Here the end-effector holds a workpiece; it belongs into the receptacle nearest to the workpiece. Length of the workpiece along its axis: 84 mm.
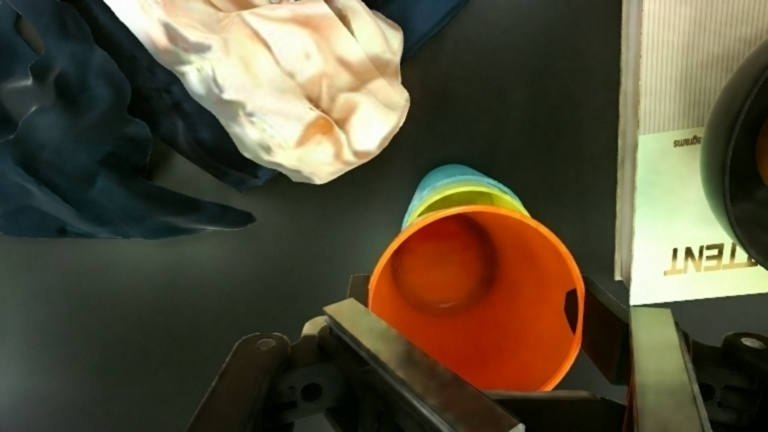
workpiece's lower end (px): [442, 262]
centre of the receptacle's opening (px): [469, 253]
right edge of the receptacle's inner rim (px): [535, 237]
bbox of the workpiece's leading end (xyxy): [394, 214, 490, 308]
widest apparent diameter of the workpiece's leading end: 96 px
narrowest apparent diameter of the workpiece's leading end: 93 px
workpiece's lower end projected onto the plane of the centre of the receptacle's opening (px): [441, 254]
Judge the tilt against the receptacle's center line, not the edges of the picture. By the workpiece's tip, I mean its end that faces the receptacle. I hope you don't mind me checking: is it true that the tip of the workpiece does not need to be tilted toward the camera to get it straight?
No
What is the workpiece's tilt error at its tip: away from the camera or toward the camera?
The tip is off by 11° away from the camera.
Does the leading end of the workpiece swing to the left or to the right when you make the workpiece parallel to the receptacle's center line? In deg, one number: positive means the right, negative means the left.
6
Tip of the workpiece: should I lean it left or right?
Right.
